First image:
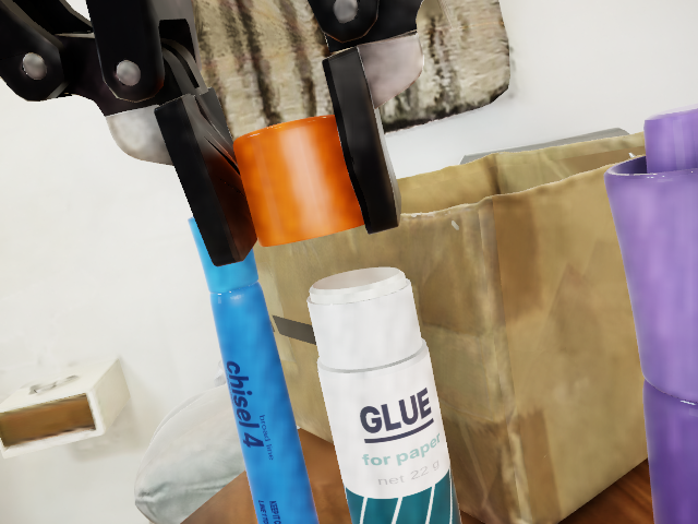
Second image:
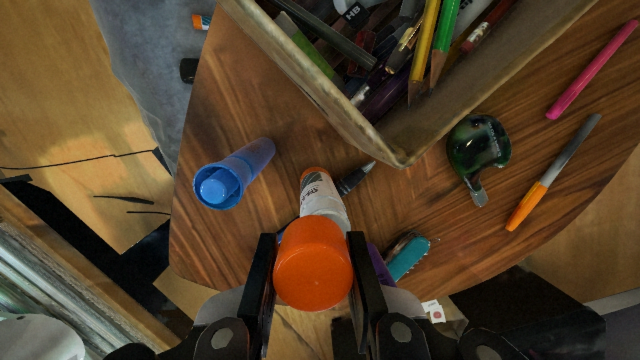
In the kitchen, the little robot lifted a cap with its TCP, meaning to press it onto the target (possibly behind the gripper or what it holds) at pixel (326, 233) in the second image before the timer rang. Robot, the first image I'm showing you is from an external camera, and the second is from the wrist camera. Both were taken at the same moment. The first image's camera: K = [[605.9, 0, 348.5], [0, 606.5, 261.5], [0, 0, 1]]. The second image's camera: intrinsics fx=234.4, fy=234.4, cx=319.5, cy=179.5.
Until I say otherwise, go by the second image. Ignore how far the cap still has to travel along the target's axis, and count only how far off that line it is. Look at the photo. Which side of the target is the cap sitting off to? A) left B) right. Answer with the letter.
A

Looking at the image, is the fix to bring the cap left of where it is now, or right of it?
The fix is to bring it right.

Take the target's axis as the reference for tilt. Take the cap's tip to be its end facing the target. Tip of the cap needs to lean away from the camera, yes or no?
No

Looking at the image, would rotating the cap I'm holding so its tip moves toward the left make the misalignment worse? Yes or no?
No

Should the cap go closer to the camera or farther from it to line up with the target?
Farther

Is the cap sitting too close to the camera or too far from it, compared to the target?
Too close
